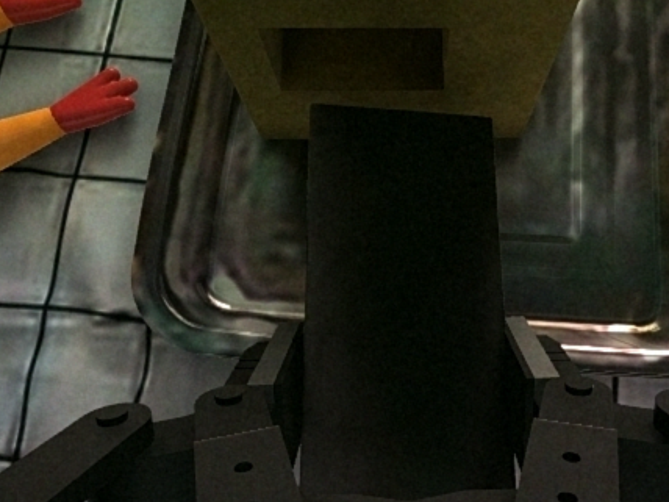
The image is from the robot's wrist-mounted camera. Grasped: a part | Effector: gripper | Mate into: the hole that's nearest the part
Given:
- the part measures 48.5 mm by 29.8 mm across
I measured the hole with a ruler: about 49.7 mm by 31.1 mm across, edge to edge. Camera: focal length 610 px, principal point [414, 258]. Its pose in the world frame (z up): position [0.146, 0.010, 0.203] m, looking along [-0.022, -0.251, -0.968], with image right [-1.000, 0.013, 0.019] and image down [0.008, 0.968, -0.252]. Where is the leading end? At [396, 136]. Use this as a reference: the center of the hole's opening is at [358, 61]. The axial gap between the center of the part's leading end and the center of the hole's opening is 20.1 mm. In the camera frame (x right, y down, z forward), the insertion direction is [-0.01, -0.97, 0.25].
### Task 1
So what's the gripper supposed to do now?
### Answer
Tilt the part's rear end 5° farther from the camera, pivoting on its leading end. Turn it 9° counterclockwise, as seen from its rear end. Move the part 10.7 mm left and 5.5 mm closer to the camera. Then slide it straight in.

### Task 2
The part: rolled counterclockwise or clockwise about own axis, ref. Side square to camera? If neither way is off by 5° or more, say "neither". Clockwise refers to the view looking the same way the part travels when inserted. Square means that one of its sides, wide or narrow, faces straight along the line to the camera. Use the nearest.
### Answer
Clockwise

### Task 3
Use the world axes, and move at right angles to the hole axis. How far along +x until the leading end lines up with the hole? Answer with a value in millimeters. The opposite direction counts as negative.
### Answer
10.5

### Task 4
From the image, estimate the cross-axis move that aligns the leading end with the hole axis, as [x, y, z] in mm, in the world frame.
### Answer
[10.5, 0.0, 5.9]

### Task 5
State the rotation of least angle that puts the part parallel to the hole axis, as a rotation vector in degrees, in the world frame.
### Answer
[-5, 0, -1]

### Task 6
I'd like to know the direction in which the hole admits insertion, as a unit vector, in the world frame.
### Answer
[0.00, -1.00, 0.00]

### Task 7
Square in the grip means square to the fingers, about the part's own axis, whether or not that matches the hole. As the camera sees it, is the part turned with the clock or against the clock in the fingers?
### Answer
with

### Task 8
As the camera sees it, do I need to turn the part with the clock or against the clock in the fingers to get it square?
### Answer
against

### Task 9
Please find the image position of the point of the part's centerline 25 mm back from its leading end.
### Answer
[398, 218]

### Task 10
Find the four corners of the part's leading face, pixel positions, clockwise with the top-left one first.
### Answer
[309, 100], [495, 114], [467, 166], [309, 157]

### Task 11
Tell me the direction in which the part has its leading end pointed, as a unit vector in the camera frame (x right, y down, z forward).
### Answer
[-0.02, -0.94, 0.33]

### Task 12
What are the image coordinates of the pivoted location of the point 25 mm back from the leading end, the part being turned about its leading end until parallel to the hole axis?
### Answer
[397, 221]

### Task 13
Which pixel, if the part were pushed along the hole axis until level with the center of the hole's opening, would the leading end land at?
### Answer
[396, 73]

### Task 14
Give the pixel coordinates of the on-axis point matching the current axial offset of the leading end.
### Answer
[357, 127]

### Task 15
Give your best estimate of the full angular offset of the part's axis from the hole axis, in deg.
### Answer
5
